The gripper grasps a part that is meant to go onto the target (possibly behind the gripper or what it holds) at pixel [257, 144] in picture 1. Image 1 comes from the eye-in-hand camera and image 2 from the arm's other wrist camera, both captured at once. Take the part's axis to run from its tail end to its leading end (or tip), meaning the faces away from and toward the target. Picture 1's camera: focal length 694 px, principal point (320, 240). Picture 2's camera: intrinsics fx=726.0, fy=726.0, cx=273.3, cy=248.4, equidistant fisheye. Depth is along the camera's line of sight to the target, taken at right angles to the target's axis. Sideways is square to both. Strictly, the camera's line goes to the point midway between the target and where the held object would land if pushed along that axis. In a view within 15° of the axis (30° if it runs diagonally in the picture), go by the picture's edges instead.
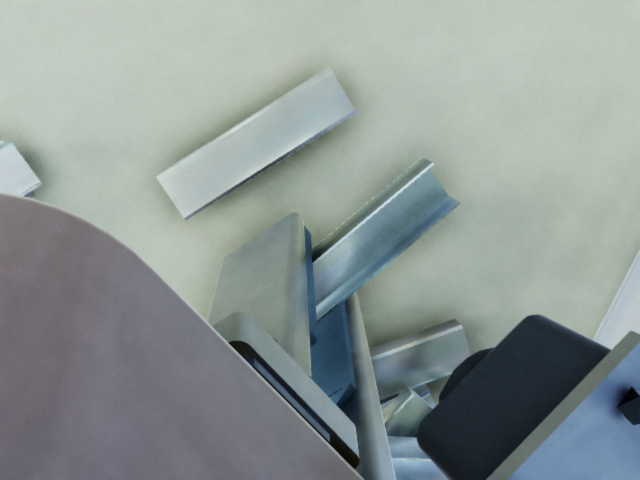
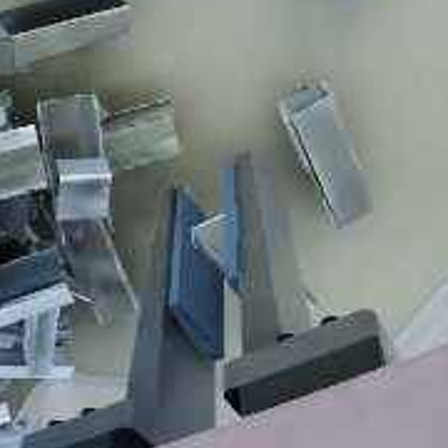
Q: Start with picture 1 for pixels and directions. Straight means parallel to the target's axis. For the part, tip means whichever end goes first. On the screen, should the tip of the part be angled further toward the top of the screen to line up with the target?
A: No
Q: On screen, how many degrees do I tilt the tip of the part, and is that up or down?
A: 8°, down
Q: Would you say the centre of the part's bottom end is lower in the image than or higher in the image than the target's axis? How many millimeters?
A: Lower, 23.1 mm
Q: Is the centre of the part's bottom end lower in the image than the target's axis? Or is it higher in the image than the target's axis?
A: Lower
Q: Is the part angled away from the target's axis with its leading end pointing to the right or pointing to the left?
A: Left
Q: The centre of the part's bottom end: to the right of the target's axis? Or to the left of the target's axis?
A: Right
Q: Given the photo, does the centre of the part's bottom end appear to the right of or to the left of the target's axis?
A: Right
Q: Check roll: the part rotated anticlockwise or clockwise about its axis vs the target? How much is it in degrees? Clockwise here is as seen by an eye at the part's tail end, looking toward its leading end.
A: Anticlockwise, 7°
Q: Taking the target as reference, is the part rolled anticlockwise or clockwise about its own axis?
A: Anticlockwise
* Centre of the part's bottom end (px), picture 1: (351, 246)
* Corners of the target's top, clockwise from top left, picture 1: (154, 176), (330, 65), (358, 113), (186, 222)
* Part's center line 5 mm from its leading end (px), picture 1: (358, 253)
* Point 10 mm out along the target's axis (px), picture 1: (259, 146)
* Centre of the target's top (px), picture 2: (336, 168)
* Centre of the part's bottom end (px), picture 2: (258, 264)
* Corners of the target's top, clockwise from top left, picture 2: (287, 119), (334, 95), (376, 209), (337, 230)
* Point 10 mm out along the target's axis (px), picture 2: (352, 193)
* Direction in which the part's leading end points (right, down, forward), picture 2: [-0.19, -0.81, 0.56]
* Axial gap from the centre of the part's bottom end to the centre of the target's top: 11.5 mm
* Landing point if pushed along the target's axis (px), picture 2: (243, 234)
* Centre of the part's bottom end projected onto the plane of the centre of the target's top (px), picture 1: (343, 237)
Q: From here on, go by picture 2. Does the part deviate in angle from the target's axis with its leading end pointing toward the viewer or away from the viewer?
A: Toward
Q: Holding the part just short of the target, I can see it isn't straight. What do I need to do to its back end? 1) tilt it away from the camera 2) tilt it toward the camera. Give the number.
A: 2
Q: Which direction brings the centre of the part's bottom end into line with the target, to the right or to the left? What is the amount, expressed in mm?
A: Right, 30.8 mm
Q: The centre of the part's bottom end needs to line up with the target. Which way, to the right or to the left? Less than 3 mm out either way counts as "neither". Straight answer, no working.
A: Right
